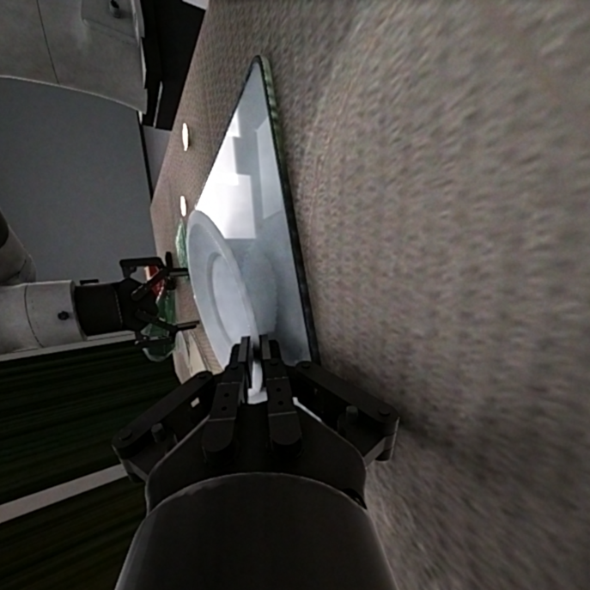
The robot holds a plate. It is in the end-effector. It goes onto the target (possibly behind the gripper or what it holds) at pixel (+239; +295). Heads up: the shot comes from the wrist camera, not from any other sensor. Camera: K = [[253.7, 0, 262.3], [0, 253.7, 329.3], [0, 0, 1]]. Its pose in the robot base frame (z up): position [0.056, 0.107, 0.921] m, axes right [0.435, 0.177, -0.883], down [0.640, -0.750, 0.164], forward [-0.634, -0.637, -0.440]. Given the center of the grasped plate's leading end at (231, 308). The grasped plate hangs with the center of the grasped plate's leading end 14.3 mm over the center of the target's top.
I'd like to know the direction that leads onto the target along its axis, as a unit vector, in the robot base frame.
[0.00, 0.00, -1.00]

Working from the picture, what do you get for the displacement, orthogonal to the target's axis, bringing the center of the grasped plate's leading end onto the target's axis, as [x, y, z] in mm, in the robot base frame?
[-13.6, 4.4, 0.0]

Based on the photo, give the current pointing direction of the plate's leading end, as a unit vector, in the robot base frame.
[-0.06, 0.13, -0.99]

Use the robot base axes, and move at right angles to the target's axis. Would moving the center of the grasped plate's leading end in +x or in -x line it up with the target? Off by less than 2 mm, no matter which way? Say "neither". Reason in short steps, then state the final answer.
Move down in the image ≈ -11.7 mm, along [0.61, -0.79, 0.00]
Move away from the camera ≈ 8.1 mm, along [-0.79, -0.61, 0.00]
x: -11.7 × 0.61 + 8.1 × -0.79 = -13.5 mm
Answer: -x

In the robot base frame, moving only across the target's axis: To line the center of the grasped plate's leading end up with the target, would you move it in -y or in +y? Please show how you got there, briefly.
Move down in the image ≈ -11.7 mm, along [0.61, -0.79, 0.00]
Move away from the camera ≈ 8.1 mm, along [-0.79, -0.61, 0.00]
y: -11.7 × -0.79 + 8.1 × -0.61 = 4.3 mm
Answer: +y

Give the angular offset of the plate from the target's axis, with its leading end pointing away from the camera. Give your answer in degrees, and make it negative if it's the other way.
-2

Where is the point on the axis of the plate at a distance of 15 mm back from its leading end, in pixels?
(217, 312)

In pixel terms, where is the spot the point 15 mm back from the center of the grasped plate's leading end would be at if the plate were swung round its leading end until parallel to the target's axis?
(217, 310)

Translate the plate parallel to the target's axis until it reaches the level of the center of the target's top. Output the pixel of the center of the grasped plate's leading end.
(243, 306)
